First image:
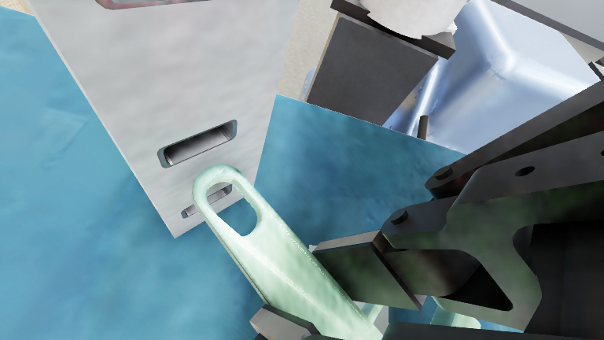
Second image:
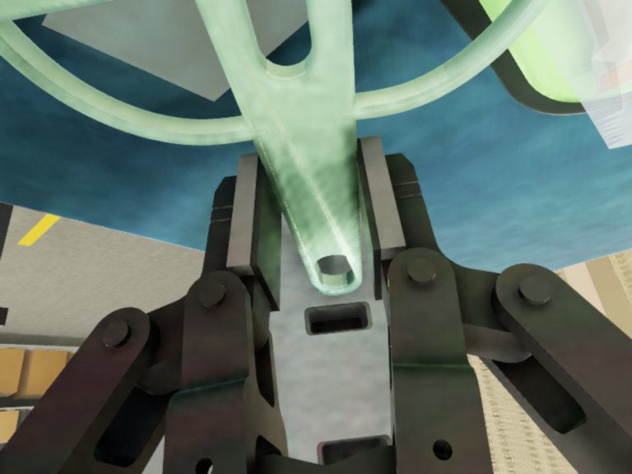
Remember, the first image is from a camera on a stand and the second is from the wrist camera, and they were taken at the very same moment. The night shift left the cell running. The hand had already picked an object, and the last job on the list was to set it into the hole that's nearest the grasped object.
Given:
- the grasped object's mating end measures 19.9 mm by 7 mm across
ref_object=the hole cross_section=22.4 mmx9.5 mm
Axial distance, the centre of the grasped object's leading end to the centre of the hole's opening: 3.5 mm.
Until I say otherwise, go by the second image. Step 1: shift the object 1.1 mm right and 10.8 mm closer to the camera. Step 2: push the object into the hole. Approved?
Not yet. Tilt the object's back end 7° right and 12° closer to the camera, pivoting on its leading end. Twist it 2° counterclockwise, as seen from its back end. Then make that move, and push it straight in.
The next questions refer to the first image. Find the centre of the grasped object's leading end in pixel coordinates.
(205, 170)
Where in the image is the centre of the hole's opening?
(201, 143)
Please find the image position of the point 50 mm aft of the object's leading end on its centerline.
(292, 285)
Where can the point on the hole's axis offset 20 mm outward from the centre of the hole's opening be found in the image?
(237, 191)
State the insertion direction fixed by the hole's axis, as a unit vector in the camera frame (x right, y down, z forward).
[-0.63, -0.74, 0.24]
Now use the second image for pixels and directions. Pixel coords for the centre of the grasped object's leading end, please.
(338, 288)
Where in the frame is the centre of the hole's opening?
(338, 318)
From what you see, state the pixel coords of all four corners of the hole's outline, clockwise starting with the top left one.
(307, 309), (365, 303), (368, 327), (310, 333)
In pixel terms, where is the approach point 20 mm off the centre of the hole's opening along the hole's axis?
(339, 304)
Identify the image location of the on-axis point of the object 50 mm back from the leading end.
(323, 201)
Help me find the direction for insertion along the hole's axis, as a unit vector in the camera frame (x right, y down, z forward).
[0.02, 0.42, 0.91]
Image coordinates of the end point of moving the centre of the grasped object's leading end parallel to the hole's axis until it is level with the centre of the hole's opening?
(337, 291)
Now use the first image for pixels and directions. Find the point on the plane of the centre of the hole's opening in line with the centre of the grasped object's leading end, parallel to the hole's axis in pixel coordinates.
(200, 162)
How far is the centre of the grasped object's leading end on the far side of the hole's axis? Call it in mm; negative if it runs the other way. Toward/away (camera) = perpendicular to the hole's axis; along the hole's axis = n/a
+10.1
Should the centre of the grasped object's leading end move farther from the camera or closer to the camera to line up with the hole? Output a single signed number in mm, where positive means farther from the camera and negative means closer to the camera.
-10.1
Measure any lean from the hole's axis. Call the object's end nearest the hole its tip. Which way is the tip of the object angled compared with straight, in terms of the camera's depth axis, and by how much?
Toward the camera, 14°
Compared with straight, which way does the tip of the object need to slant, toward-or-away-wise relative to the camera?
Away from the camera
